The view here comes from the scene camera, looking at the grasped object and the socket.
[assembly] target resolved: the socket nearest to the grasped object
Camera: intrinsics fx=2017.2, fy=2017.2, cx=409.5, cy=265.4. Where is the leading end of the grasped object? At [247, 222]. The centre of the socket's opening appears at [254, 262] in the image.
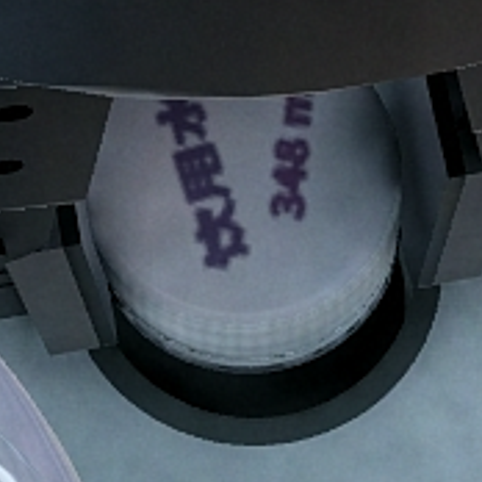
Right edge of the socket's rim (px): [414, 269]
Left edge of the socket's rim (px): [92, 254]
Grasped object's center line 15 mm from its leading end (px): [248, 183]
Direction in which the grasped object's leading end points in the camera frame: [-0.08, 0.23, 0.97]
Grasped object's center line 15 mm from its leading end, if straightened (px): [249, 169]
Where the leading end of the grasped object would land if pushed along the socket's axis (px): [247, 235]
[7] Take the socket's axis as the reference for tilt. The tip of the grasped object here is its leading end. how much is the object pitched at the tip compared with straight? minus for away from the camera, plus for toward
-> -5.5°
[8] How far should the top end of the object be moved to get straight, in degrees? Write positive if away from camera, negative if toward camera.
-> +5.5°
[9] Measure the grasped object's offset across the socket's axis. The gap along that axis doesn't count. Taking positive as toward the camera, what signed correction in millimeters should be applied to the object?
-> +3 mm
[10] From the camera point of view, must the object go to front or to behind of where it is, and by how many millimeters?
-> To front, 3 mm
